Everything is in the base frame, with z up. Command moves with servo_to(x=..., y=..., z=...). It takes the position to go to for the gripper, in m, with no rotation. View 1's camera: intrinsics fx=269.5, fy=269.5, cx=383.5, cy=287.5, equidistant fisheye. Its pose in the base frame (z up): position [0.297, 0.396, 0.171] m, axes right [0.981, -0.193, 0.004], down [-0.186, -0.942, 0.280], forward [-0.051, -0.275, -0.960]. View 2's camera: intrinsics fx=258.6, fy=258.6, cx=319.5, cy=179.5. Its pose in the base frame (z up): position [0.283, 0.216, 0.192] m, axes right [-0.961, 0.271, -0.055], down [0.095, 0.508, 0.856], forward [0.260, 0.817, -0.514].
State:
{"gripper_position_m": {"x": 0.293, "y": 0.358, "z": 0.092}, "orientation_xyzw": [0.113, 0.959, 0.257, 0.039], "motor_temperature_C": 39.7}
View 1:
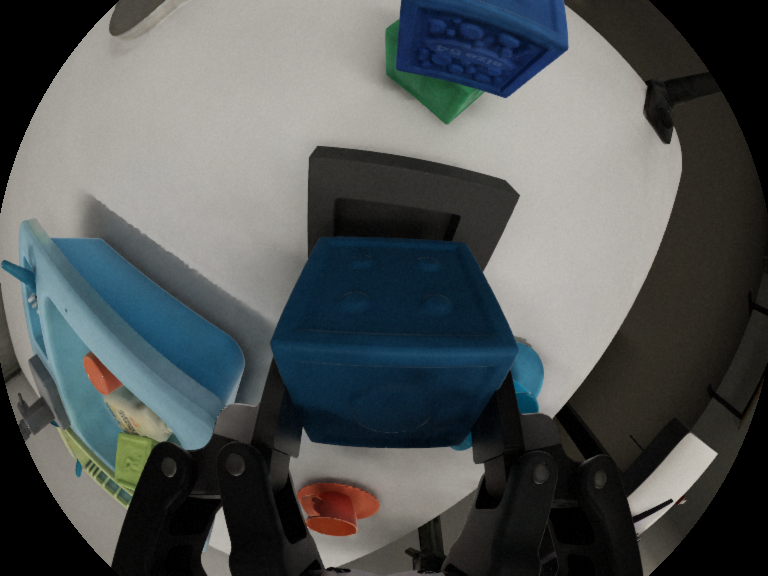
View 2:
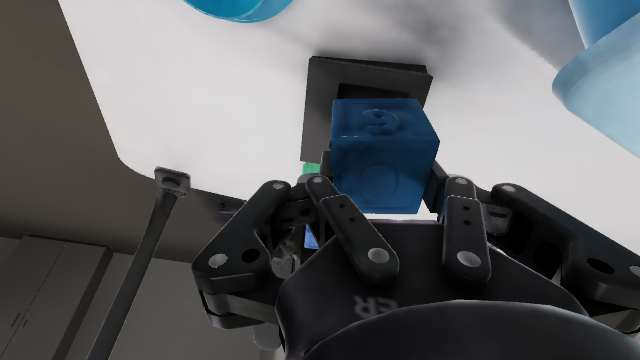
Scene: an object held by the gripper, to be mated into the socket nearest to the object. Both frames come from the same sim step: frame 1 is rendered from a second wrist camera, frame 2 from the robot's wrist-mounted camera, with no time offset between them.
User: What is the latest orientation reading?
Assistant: [0.113, 0.959, 0.257, 0.039]
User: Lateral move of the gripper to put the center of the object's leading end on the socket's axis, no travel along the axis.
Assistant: servo_to(x=0.294, y=0.358, z=0.092)
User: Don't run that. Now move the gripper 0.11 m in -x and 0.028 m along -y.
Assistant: servo_to(x=0.183, y=0.330, z=0.092)
